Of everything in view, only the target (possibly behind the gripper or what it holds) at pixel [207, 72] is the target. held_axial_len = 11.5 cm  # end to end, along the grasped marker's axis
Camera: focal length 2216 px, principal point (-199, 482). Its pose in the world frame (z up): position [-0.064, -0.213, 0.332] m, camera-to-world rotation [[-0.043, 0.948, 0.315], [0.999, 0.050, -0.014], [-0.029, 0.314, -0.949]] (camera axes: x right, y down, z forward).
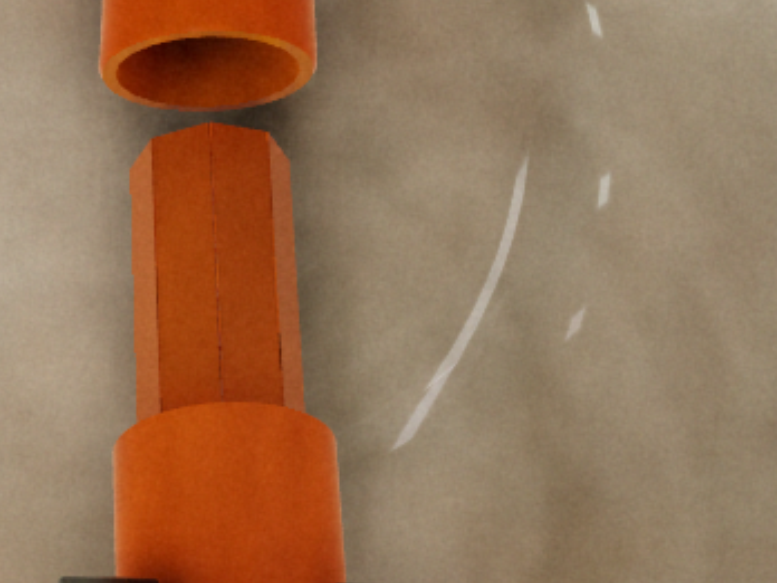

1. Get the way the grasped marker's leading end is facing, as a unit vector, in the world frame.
[-0.74, -0.02, -0.68]
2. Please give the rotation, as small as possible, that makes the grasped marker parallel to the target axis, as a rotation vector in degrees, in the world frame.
[0, 12, 0]
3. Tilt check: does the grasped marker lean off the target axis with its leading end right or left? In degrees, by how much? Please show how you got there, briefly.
Leading end at (209, 165)
30 mm back along its center line: (224, 483)
If it were straight, that would be at (207, 507)
The difference has a component of 16.2 px right
At about 12.42 px/mm, that's 16.2 / 12.42 = 1.3 mm
Its tail end leans asin(1.3 / 30) = 2° that way, so its leading end points left
Answer: 2° left
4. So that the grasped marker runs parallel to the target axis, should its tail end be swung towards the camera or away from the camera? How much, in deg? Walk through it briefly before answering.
If it were straight, the grasped marker would be seen about 70° from end-on
It's seen about 58° from end-on
Its tail end leans 70 - 58 = 12° towards the camera, so its leading end points away from the camera
Answer: 12° away
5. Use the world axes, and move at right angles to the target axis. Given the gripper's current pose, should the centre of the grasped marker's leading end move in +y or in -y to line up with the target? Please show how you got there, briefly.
Move right ≈ -0.2 mm, along [-0.09, 0.99, 0.14]
Move away from the camera ≈ -10.0 mm, along [0.49, 0.17, -0.85]
y: -0.2 × 0.99 + -10.0 × 0.17 = -1.9 mm
Answer: -y
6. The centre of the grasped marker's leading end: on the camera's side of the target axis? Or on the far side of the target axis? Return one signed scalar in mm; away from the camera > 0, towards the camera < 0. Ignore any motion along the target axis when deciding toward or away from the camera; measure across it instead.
10.0
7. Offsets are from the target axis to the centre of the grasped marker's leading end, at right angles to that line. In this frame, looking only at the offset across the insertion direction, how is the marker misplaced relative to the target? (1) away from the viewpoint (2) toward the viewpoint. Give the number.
1
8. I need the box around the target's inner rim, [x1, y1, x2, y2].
[116, 36, 299, 106]
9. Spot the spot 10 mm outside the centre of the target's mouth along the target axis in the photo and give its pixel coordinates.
(206, 188)
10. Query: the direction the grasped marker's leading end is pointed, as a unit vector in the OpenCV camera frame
[0.04, -0.91, 0.41]
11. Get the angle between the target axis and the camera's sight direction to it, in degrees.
68
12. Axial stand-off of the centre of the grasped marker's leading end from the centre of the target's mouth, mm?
4.4 mm
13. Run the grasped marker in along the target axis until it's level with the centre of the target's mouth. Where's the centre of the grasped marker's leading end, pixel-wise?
(209, 117)
